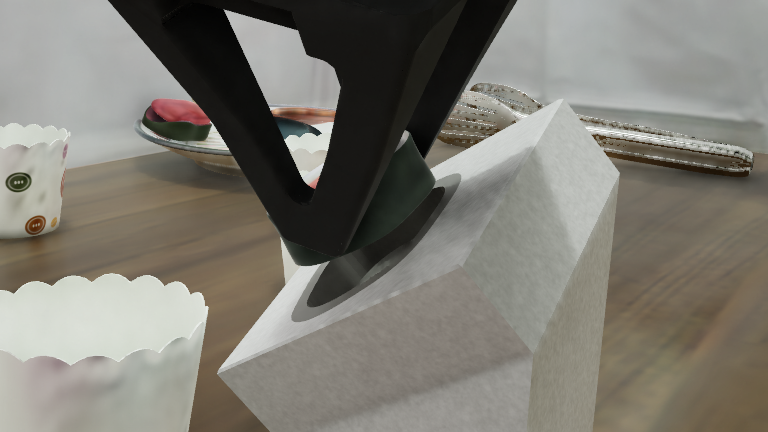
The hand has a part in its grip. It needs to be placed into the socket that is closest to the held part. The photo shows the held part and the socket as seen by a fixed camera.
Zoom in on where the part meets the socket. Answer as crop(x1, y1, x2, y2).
crop(260, 120, 500, 360)
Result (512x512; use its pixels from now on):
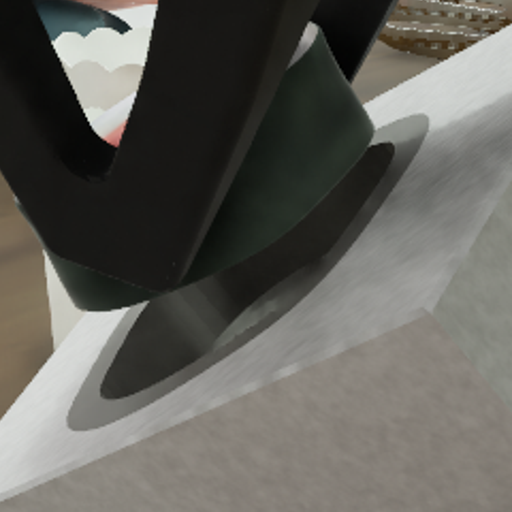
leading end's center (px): (225, 218)
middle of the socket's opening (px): (243, 266)
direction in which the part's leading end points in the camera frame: [0.47, 0.84, 0.27]
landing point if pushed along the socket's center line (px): (257, 257)
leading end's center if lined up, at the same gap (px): (211, 227)
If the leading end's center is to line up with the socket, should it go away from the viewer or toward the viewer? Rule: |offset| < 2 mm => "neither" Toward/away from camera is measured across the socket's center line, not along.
neither
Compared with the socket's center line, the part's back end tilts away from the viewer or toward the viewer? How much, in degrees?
3 degrees toward
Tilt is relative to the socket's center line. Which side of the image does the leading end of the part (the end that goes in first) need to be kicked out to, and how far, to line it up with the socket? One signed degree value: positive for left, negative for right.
-10°
